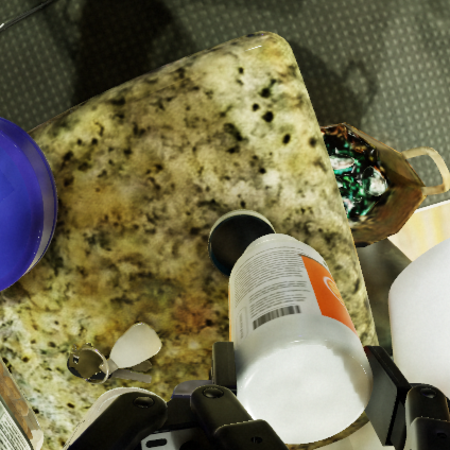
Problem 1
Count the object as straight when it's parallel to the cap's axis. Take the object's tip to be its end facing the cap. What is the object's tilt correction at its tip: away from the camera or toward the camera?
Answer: The tip needs 5° away from the camera.

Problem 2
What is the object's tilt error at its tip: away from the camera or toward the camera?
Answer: The tip is off by 5° toward the camera.

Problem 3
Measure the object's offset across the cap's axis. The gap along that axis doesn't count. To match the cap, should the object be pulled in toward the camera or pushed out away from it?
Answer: Pulled in

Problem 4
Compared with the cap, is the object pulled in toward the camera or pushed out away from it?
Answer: Pushed out

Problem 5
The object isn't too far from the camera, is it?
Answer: Yes, it is.

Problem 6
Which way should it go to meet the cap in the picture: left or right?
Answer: Left

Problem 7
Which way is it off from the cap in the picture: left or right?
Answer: Right

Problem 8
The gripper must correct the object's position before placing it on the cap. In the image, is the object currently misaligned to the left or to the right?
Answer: To the right
